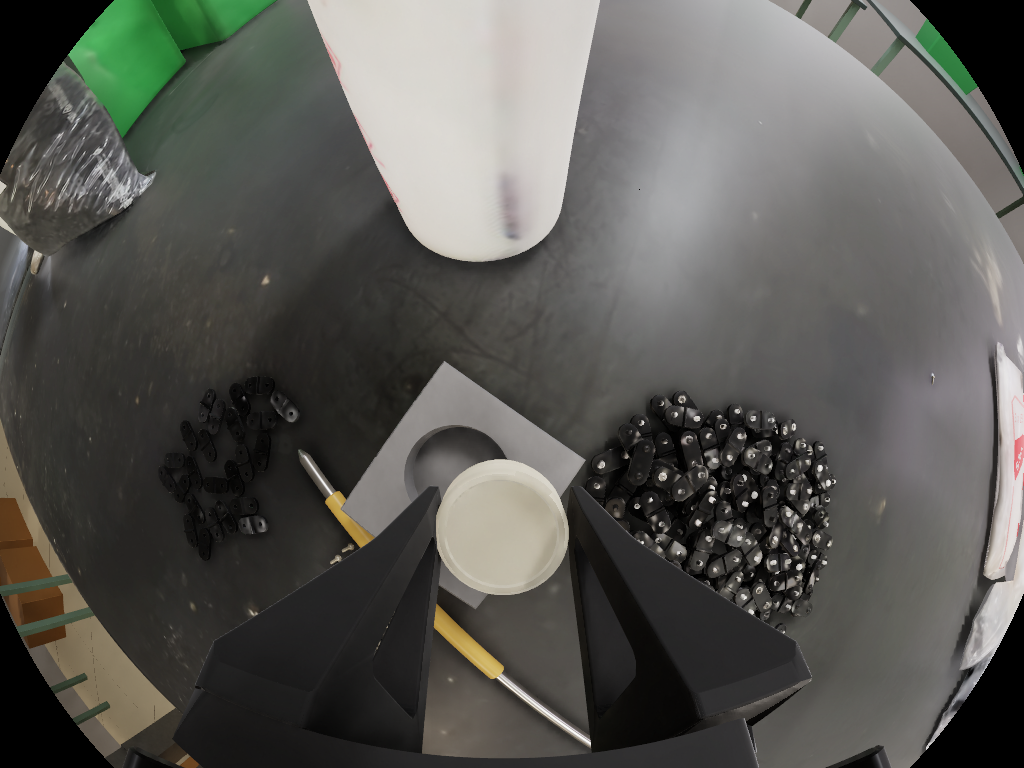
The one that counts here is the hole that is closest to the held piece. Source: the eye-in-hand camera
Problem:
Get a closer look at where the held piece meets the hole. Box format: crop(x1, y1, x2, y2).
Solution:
crop(340, 350, 650, 660)
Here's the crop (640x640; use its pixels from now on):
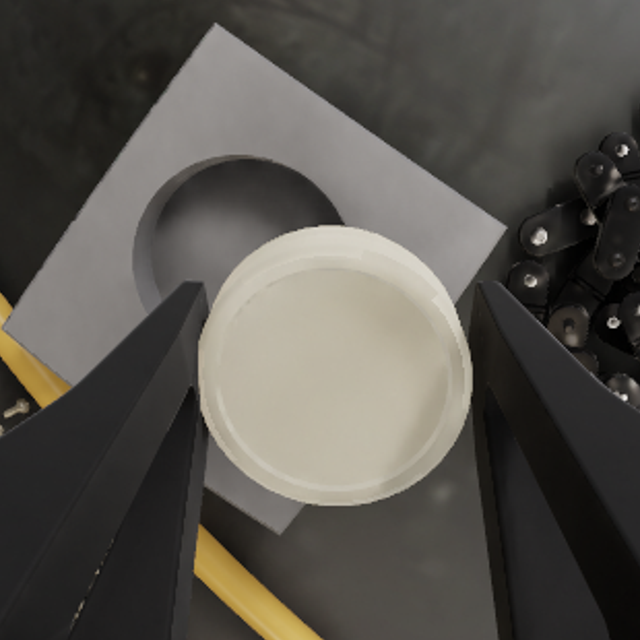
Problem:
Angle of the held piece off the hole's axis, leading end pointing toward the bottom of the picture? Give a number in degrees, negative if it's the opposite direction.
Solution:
-1
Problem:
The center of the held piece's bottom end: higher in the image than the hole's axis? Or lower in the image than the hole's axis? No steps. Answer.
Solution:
lower
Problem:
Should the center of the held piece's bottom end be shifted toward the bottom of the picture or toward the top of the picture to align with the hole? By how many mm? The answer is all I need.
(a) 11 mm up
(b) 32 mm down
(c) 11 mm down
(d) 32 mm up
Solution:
a
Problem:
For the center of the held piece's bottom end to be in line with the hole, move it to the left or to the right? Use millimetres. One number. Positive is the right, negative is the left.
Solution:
-19
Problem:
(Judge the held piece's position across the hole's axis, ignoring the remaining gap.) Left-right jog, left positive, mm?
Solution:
19 mm
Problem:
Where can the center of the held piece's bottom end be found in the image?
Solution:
(335, 346)
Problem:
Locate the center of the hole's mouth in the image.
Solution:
(241, 265)
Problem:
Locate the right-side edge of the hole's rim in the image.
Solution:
(355, 266)
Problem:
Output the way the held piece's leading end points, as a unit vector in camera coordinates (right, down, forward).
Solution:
[-0.01, 0.15, 0.99]
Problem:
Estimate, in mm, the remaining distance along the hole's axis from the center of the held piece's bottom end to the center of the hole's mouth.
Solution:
Can't tell exactly from nearly end-on: roughly 23 to 40 mm. A side view would help.
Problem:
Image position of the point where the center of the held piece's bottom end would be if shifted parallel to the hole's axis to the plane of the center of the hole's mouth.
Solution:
(337, 321)
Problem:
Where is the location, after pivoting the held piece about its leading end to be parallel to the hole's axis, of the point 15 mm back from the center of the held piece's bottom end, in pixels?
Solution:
(333, 365)
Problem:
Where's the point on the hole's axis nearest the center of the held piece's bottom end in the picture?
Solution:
(219, 278)
